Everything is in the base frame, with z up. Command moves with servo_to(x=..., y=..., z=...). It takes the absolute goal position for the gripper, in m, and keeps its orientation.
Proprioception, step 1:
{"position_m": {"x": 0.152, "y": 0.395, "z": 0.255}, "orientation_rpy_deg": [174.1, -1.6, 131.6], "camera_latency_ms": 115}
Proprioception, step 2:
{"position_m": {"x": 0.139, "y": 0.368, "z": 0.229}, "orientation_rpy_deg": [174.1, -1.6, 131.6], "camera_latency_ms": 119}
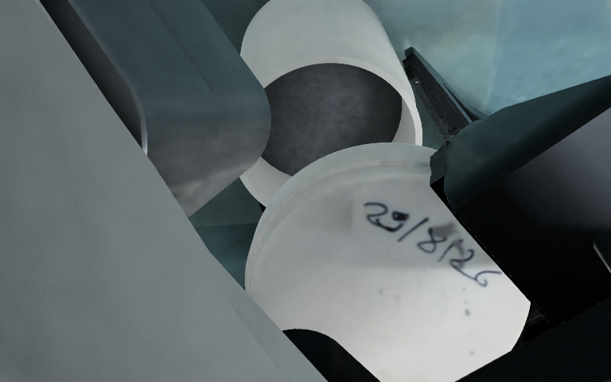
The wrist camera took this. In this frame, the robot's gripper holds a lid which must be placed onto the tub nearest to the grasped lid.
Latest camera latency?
119 ms
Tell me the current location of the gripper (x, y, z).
{"x": 0.139, "y": 0.368, "z": 0.229}
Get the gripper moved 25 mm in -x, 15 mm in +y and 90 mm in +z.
servo_to(x=0.114, y=0.383, z=0.319)
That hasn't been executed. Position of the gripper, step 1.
{"x": 0.152, "y": 0.395, "z": 0.255}
